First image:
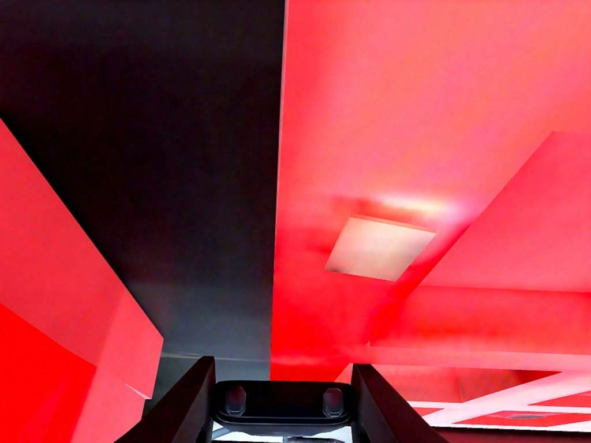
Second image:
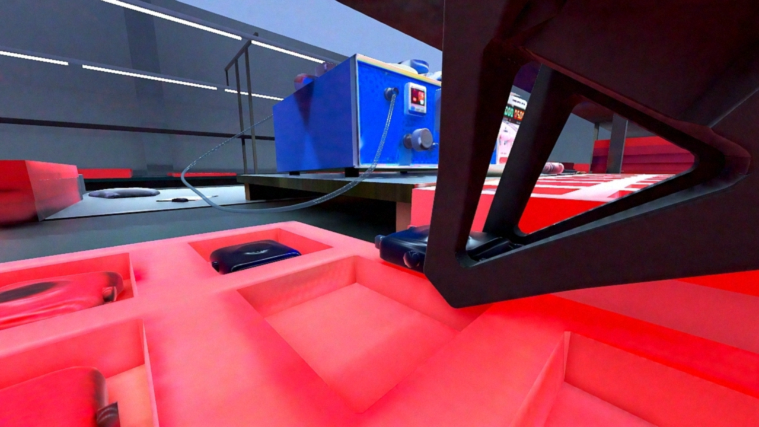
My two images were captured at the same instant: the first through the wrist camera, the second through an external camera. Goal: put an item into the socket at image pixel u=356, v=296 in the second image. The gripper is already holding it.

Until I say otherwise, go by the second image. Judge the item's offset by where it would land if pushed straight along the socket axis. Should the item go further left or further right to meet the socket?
left
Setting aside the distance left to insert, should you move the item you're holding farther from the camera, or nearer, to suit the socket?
Nearer
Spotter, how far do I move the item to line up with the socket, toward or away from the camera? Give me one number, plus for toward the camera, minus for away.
+26 mm
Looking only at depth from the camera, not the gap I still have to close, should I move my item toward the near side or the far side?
Toward the near side.
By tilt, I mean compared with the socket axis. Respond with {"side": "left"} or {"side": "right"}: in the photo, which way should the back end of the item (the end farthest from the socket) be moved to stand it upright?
{"side": "right"}
